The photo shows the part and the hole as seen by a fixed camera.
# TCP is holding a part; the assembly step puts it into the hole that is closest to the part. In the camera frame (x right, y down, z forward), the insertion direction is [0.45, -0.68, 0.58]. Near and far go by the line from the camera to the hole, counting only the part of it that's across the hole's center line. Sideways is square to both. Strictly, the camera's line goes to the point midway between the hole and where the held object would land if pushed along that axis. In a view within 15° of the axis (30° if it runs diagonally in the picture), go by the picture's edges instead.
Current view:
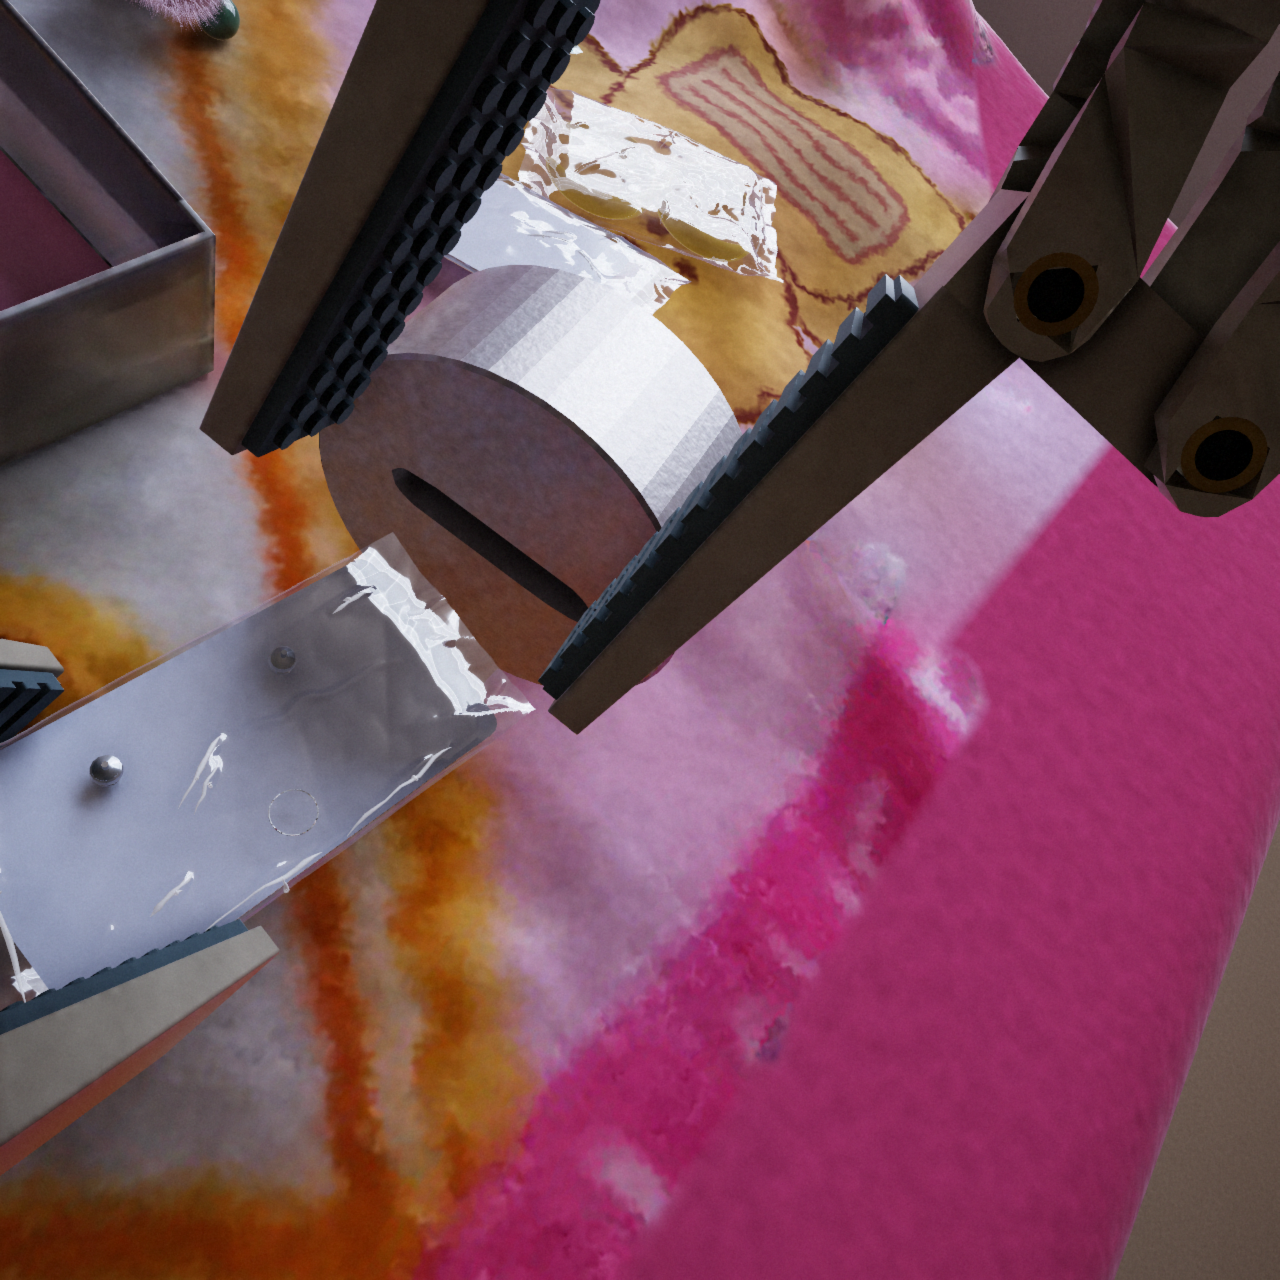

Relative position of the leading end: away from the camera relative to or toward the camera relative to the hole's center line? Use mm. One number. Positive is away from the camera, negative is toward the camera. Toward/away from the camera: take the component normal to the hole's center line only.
+10
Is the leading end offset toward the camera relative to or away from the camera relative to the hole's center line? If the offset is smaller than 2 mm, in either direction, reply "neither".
away
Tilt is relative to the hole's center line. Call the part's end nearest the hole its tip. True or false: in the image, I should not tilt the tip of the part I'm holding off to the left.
False
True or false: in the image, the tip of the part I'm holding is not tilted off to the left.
True
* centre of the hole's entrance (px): (492, 547)
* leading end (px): (463, 620)
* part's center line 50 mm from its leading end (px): (178, 795)
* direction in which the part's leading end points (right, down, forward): [0.67, -0.49, 0.56]
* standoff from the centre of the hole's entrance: 8 mm
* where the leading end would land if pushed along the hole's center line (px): (489, 589)
